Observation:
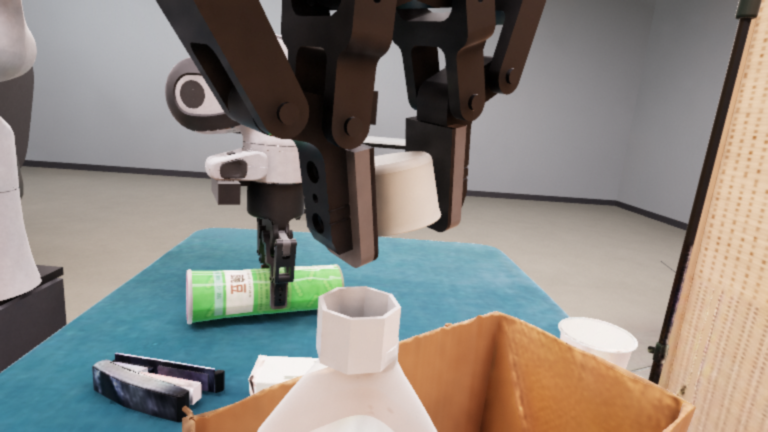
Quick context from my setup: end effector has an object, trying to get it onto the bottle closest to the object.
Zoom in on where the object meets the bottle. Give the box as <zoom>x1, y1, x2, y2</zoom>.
<zoom>270, 100, 550, 380</zoom>
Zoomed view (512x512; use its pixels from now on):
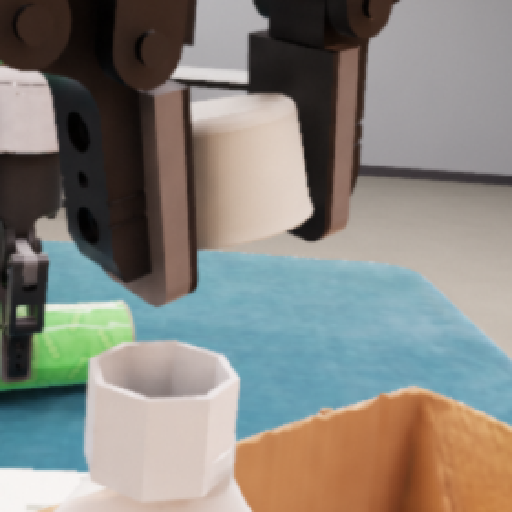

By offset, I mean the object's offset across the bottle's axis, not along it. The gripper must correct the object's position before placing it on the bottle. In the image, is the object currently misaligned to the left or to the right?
To the right

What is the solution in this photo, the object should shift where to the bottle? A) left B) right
A

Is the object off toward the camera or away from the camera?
away from the camera

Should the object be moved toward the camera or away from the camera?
toward the camera

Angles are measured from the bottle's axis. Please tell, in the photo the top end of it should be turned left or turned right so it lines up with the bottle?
right

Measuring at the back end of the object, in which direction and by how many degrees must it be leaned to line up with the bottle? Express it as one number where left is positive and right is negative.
-14°

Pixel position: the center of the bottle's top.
(163, 367)

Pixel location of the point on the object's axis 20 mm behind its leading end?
(208, 116)

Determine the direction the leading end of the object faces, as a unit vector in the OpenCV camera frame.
[0.16, 0.96, 0.24]

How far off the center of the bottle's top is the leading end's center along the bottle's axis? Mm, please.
23.1 mm

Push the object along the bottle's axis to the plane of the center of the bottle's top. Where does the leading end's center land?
(215, 339)
